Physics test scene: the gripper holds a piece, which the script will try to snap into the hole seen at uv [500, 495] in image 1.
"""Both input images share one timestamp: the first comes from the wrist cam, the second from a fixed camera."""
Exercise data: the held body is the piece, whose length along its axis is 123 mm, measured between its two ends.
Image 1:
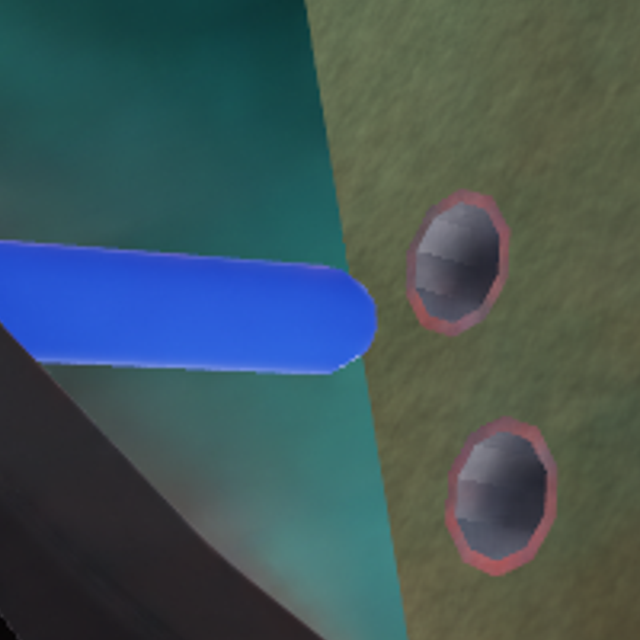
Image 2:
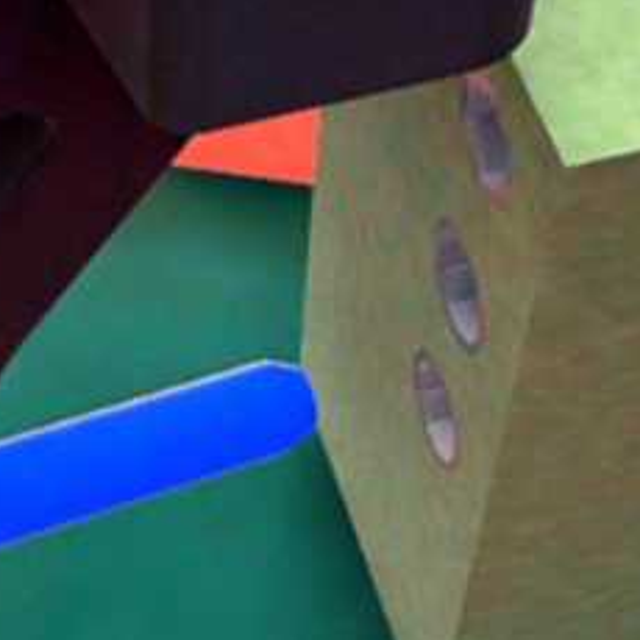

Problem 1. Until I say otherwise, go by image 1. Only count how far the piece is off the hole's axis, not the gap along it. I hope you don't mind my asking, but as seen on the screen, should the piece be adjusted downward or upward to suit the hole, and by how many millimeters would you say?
Downward, 9.9 mm

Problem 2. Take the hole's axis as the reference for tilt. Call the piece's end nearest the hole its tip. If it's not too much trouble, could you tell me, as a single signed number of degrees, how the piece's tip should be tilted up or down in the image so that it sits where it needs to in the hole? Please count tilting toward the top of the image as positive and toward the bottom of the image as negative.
-8°

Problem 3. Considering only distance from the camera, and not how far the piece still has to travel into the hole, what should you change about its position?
Move it closer to the camera

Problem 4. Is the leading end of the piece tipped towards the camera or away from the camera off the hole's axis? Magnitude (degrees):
towards, 3°

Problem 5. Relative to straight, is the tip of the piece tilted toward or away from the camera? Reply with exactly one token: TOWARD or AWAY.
TOWARD
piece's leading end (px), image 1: [353, 321]
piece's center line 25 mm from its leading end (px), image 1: [54, 303]
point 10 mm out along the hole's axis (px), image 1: [401, 475]
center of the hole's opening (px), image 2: [458, 287]
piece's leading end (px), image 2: [303, 397]
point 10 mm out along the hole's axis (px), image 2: [340, 315]
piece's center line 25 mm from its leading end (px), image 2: [14, 489]
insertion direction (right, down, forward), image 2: [0.94, -0.21, 0.28]
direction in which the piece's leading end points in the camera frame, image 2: [0.87, -0.24, 0.42]
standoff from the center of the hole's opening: 0.0125 m
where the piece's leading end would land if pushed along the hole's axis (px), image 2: [443, 362]
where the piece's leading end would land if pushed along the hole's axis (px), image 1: [475, 352]

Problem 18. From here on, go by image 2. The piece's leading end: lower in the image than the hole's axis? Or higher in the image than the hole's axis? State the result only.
lower

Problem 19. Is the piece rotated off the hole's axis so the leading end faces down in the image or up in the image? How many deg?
up, 3°

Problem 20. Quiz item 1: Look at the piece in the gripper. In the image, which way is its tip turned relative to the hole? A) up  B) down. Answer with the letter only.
A
